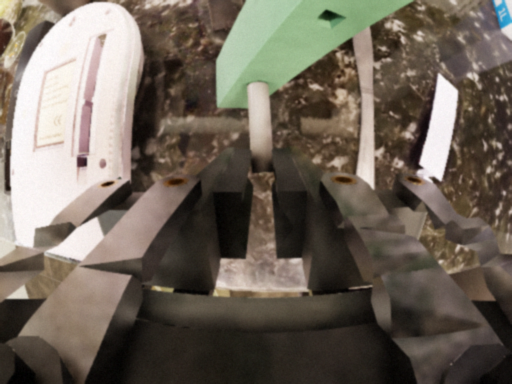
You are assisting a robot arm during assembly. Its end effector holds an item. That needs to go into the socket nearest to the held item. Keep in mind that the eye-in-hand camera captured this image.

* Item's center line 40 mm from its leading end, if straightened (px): (262,165)
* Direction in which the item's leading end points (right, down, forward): [-0.05, -1.00, -0.07]

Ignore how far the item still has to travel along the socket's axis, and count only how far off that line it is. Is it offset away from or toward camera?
Toward
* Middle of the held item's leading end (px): (257,84)

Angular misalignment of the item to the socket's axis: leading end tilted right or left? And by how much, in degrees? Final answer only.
0 degrees
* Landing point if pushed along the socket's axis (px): (257,79)
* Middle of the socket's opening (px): (257,84)
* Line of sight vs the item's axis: 67 degrees
